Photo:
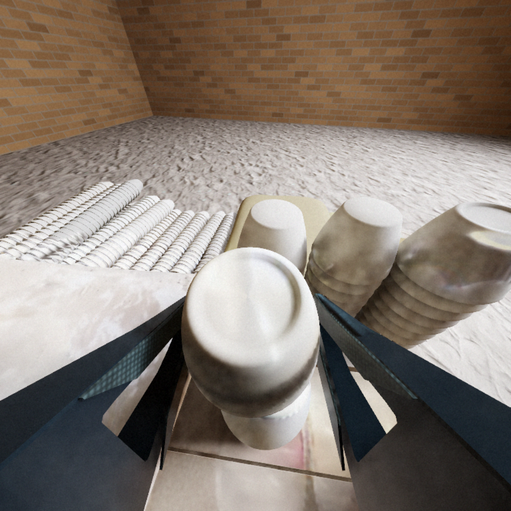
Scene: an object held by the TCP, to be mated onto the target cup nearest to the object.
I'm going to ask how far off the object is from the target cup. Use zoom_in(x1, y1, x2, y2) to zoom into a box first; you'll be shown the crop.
zoom_in(100, 200, 370, 470)
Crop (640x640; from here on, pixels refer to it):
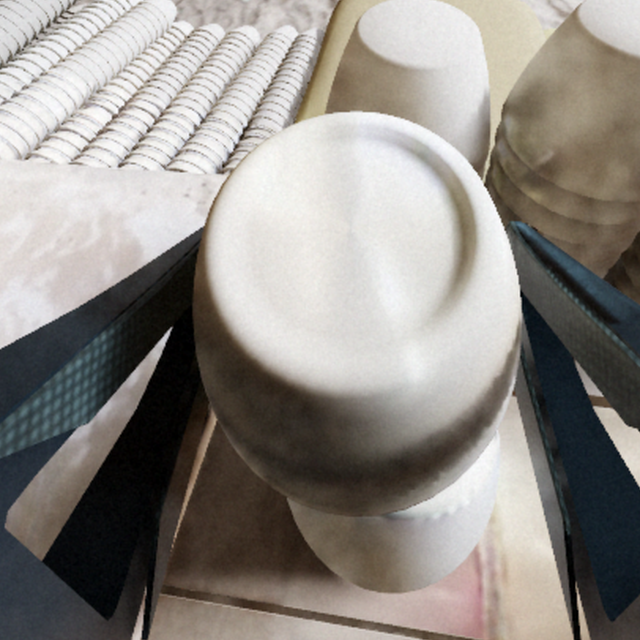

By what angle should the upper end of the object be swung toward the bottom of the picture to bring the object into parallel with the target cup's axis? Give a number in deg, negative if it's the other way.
-6

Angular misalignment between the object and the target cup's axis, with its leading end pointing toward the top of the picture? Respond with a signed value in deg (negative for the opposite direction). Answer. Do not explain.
6

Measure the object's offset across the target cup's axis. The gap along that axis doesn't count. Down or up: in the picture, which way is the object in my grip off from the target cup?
up

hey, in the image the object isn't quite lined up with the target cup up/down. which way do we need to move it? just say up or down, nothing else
down

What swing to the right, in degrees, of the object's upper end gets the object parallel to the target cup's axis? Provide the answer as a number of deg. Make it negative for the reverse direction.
1
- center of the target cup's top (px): (397, 402)
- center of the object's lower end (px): (361, 312)
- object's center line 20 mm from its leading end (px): (357, 284)
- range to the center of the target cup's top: 12.3 cm
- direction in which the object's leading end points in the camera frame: [0.02, 0.60, 0.80]
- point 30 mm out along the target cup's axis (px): (405, 368)
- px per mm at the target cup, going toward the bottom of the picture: 4.8
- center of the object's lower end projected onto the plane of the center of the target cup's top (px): (362, 345)
